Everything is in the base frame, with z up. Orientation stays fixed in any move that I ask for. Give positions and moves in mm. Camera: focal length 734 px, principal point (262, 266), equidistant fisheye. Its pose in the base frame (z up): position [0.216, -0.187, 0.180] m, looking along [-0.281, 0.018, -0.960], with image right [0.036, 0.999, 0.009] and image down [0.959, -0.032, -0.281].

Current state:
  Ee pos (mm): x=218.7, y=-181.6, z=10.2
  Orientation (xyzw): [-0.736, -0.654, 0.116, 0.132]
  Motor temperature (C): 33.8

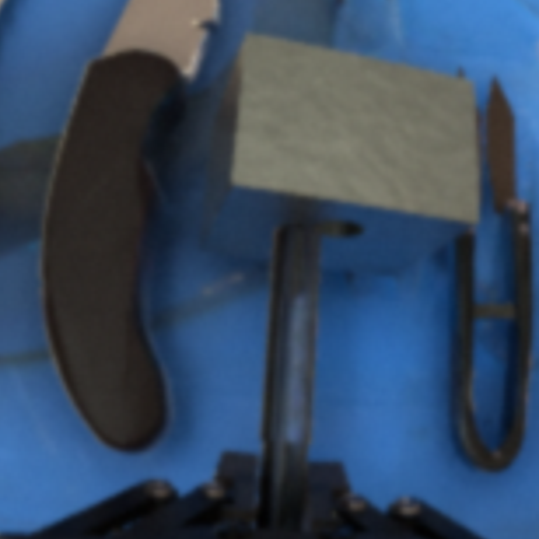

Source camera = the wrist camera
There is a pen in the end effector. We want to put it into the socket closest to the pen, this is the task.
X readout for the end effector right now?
218.7 mm
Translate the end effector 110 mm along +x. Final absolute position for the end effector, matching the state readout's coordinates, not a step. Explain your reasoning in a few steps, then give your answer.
Now at x=218.7, y=-181.6, z=10.2
Move by x=110.0, y=0.0, z=0.0
x: 218.7 + 110.0 = 328.7
y: -181.6 + 0.0 = -181.6
z: 10.2 + 0.0 = 10.2
So: x=328.7, y=-181.6, z=10.2
